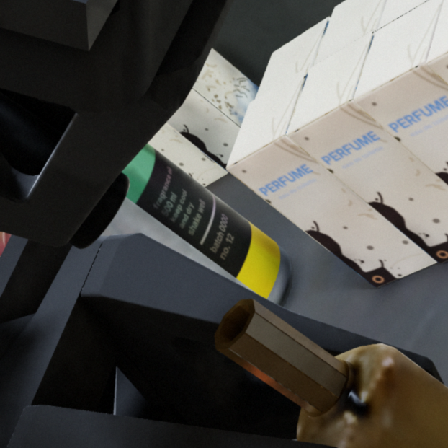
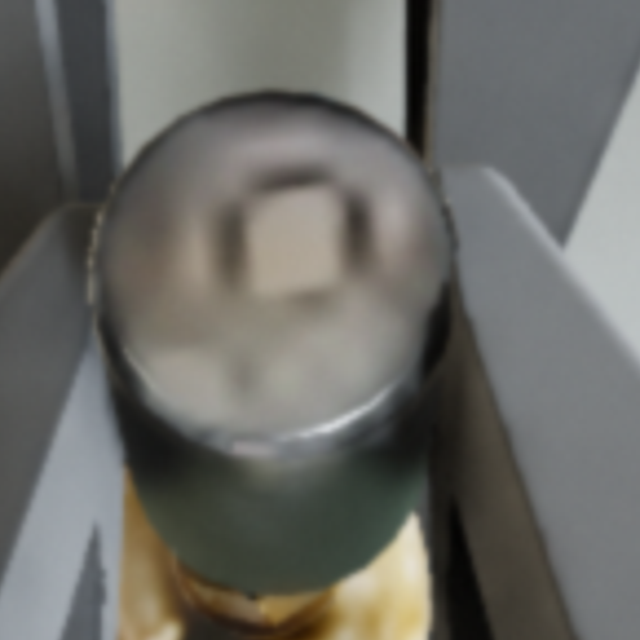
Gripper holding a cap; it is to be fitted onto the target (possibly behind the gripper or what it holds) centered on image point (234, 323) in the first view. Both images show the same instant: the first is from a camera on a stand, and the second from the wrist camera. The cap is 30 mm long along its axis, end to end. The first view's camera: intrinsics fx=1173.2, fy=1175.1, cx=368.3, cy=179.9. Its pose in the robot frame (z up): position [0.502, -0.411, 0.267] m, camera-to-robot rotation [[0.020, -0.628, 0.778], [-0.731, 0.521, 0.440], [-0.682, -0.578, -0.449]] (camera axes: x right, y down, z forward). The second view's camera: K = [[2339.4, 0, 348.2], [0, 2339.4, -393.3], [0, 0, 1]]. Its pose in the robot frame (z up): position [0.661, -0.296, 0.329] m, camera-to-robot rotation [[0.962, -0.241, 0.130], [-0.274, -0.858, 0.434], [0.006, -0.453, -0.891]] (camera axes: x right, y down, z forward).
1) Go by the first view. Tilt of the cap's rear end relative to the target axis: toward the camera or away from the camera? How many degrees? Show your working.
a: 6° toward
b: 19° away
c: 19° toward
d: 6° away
Leading end at (106, 214)
20 mm back along its center line: (11, 153)
If it were straight, that would be at (16, 149)
The difference has a component of 2.6 px away from the camera
At about 1.29 px/mm, that's 2.6 / 1.29 = 2.0 mm
Its rear end leans asin(2.0 / 20) = 6° that way, so its leading end points toward the camera
So: d
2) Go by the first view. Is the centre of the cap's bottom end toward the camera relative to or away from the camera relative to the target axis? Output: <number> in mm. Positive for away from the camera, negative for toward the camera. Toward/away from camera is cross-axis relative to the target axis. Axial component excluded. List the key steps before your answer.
Leading end at (106, 214), target at (234, 323)
Gap along the axis ≈ 33.3 mm
Pushed straight on, it lands at (240, 310)
Its miss has a component of 2.7 px away from the camera
Scale that way ≈ 2.24 px/mm
Offset = 2.7 / 2.24 = 1.2 mm
So: 1.2
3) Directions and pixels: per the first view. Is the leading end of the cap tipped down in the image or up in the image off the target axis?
Up
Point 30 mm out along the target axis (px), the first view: (113, 237)
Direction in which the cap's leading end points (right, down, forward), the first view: [0.75, 0.55, 0.37]
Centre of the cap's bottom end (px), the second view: (279, 440)
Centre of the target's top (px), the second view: (245, 501)
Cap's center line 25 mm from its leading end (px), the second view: (276, 293)
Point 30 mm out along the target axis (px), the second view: (227, 438)
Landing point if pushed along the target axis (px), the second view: (289, 509)
